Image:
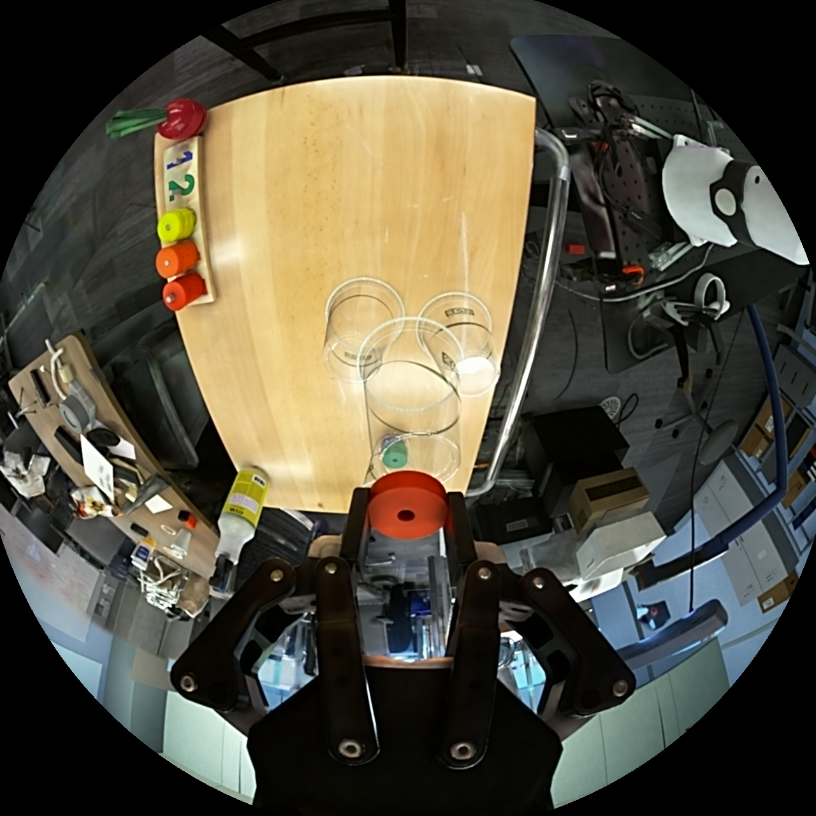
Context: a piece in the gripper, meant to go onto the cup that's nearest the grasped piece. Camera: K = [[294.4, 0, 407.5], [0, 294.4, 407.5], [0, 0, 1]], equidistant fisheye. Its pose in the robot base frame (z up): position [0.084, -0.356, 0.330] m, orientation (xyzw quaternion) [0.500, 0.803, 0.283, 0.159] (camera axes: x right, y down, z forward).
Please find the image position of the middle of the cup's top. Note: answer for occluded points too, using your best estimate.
(417, 460)
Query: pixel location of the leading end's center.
(407, 499)
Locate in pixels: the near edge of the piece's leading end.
(405, 469)
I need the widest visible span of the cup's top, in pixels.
71 px
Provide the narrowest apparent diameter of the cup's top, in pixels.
47 px
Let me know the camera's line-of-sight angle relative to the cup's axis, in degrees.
48°
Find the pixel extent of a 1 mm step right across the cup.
1.7
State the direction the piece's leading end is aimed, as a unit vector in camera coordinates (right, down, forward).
[0.00, -0.48, 0.88]
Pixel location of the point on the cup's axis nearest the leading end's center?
(420, 512)
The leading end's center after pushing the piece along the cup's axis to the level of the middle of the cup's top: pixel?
(405, 446)
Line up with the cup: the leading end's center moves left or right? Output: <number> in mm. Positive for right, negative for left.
+6.0
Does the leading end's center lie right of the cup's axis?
No
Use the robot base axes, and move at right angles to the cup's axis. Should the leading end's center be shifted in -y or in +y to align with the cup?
+y
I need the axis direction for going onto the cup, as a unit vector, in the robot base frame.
[0.00, 0.00, -1.00]
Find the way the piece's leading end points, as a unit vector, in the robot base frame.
[0.13, 0.10, -0.99]
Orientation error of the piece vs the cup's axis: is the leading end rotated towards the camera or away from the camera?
Away
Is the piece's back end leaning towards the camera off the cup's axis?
Yes
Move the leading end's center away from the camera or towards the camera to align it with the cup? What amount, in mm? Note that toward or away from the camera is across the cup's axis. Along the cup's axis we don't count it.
Away, 12.1 mm
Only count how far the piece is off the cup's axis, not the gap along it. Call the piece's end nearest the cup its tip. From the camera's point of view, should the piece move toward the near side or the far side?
Toward the far side.
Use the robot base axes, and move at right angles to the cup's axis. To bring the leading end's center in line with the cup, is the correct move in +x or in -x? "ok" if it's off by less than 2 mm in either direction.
+x
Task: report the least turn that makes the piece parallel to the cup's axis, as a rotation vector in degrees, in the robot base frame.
[-6, 8, 0]
